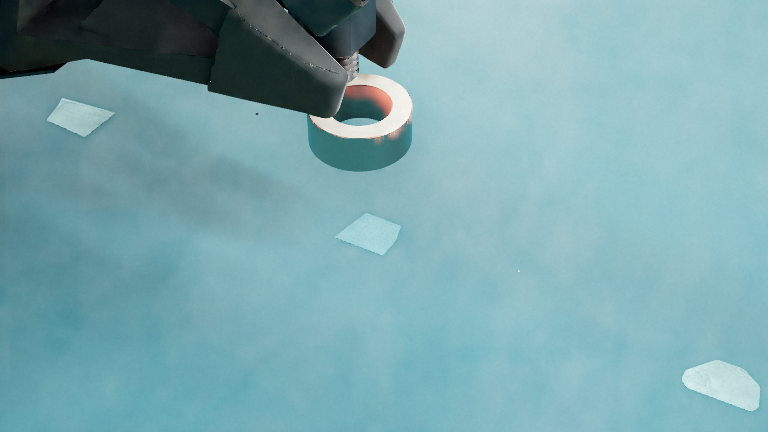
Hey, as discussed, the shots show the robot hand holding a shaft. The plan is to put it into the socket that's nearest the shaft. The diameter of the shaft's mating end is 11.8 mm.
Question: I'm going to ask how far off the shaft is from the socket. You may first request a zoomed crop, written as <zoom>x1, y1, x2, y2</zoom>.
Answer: <zoom>250, 0, 420, 170</zoom>
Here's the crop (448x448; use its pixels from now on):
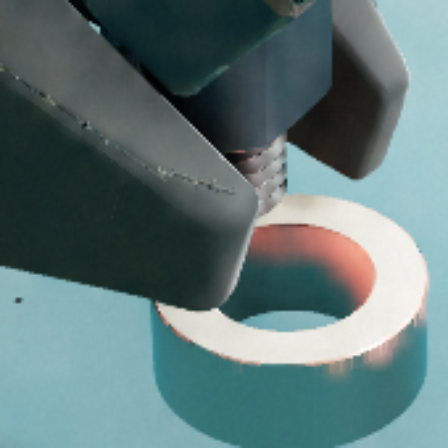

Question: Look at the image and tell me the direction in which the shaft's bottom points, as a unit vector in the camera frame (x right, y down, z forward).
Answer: [0.00, 0.74, 0.67]

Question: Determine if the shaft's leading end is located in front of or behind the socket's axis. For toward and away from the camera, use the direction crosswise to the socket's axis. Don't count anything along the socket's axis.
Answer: behind

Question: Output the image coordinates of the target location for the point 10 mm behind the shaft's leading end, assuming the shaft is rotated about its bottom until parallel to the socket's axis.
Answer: [221, 104]

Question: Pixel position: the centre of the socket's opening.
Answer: [288, 276]

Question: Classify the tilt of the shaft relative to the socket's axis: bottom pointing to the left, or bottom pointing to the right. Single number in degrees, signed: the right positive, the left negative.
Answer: 0

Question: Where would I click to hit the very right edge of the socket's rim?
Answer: [374, 274]

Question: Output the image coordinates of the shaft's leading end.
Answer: [225, 196]

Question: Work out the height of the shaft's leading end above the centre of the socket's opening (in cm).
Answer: 0.53 cm

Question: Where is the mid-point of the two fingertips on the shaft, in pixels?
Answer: [281, 142]

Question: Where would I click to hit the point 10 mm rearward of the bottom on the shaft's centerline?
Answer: [222, 104]
